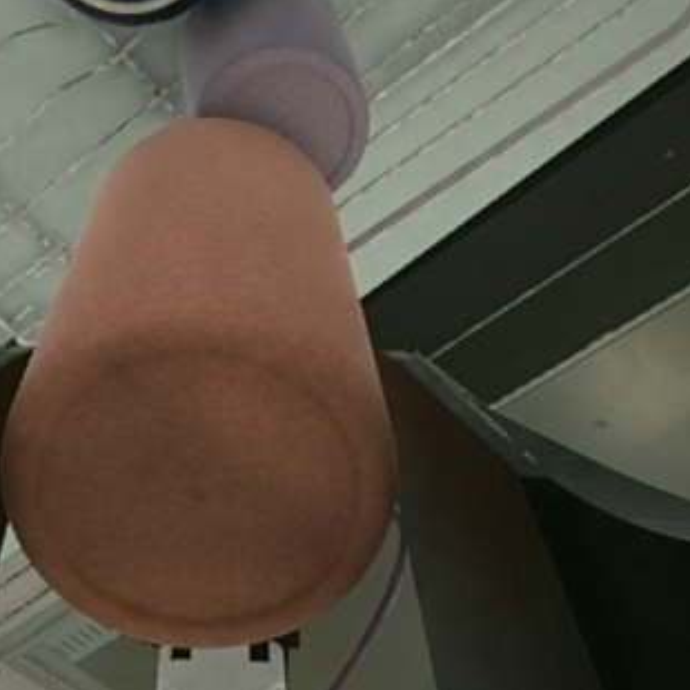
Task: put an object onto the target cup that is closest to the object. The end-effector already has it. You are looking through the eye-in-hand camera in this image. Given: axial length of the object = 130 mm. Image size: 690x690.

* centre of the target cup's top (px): (282, 134)
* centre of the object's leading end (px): (213, 242)
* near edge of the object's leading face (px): (200, 118)
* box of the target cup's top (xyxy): [197, 48, 368, 211]
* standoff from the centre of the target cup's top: 13.1 mm
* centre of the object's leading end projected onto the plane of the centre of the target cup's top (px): (214, 225)
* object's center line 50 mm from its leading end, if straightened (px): (211, 325)
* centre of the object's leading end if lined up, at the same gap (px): (285, 147)

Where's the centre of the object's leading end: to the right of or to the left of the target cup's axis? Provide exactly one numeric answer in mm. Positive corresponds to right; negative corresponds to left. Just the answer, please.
-26.8

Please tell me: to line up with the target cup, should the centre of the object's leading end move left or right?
right

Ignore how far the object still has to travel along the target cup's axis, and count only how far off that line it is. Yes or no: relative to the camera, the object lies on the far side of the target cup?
Yes

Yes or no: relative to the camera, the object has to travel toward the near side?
Yes

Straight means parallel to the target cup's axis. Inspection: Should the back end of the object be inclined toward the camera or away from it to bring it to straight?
The back end should be inclined 9.4° away from the camera.

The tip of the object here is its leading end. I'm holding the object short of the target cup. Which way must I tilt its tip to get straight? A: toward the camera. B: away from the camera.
A
